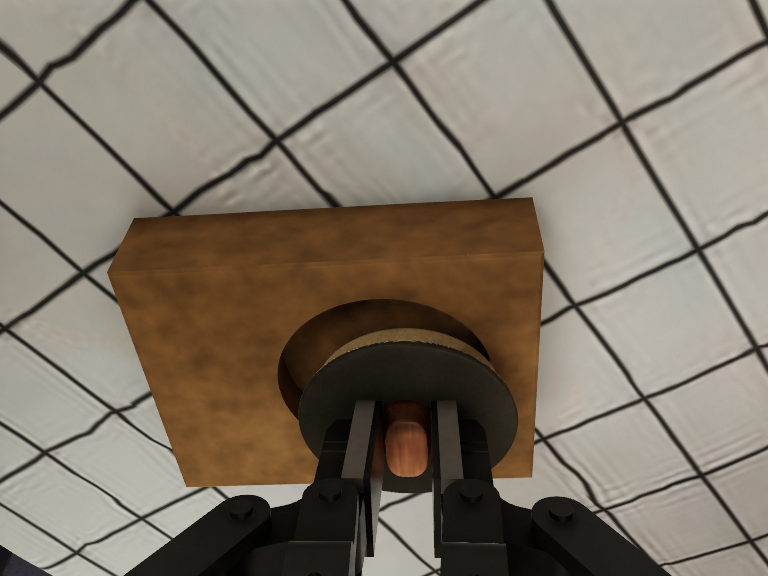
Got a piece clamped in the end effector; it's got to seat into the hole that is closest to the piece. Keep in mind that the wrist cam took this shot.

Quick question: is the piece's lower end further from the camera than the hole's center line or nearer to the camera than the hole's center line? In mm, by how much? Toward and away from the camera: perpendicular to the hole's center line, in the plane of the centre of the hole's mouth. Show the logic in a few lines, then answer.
Leading end at (408, 396), hole at (385, 382)
Gap along the axis ≈ 3.1 mm
Pushed straight in, it lands at (408, 388)
Its miss has a component of 4.9 px further from the camera
Scale that way ≈ 2.48 px/mm
Offset = 4.9 / 2.48 = 2.0 mm
Answer: further, 2.0 mm

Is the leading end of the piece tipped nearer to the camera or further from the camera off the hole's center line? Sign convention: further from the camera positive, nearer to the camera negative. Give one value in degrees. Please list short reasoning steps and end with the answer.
Leading end at (408, 396)
20 mm back along its center line: (406, 451)
If it were straight, that would be at (408, 450)
The difference has a component of 0.3 px further from the camera
At about 2.5 px/mm, that's 0.3 / 2.5 = 0.1 mm
Its rear end leans asin(0.1 / 20) = 0° that way
Answer: 0

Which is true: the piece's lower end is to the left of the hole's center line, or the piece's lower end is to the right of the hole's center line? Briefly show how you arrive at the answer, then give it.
Leading end at (408, 396), hole at (385, 382)
Gap along the axis ≈ 3.1 mm
Pushed straight in, it lands at (408, 388)
Its miss has a component of 23.4 px to the right
Scale that way ≈ 3.49 px/mm
Offset = 23.4 / 3.49 = 6.7 mm
Answer: right

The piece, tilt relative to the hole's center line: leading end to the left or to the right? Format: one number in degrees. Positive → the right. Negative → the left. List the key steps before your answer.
Leading end at (408, 396)
20 mm back along its center line: (406, 451)
If it were straight, that would be at (408, 450)
The difference has a component of 1.4 px to the left
At about 3.79 px/mm, that's 1.4 / 3.79 = 0.4 mm
Its rear end leans asin(0.4 / 20) = 1° that way, so its leading end points to the right
Answer: 1
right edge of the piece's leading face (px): (502, 399)
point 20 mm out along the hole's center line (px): (383, 436)
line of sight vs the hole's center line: 45°
